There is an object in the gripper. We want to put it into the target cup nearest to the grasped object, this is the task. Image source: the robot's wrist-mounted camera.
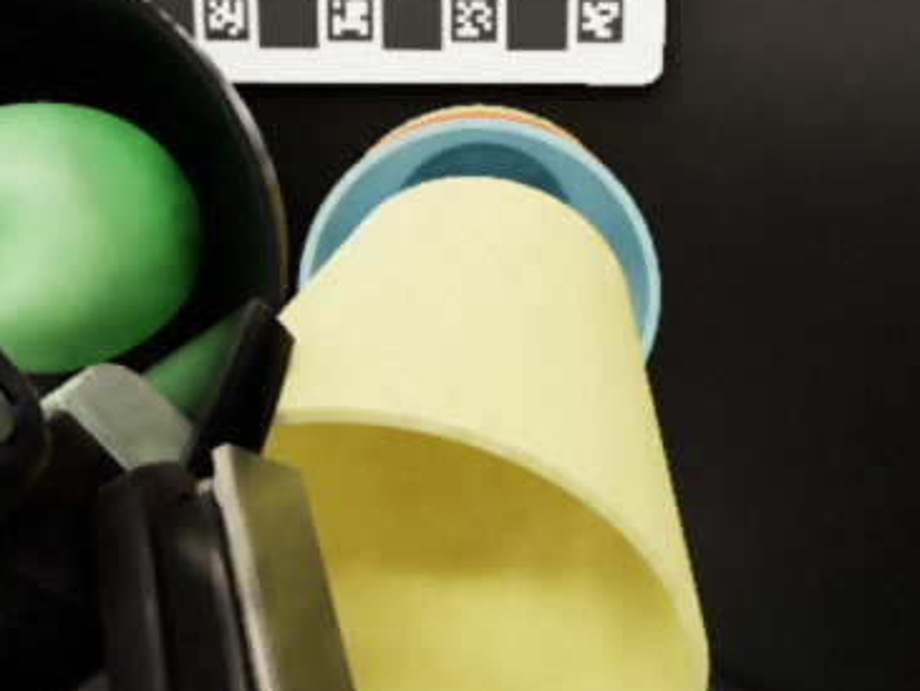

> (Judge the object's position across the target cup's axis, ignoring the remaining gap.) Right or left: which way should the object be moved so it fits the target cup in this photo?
left

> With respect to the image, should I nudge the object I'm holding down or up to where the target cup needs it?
down

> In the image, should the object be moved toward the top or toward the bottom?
Bottom

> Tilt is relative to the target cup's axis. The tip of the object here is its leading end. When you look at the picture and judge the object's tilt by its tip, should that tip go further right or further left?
The tip should go further left.

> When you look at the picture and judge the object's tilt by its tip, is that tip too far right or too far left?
The tip is too far right.

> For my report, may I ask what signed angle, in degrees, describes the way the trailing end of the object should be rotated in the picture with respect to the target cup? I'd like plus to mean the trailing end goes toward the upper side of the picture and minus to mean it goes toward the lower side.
+18.0°

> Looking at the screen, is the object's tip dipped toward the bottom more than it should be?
No

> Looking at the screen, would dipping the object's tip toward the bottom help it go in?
Yes
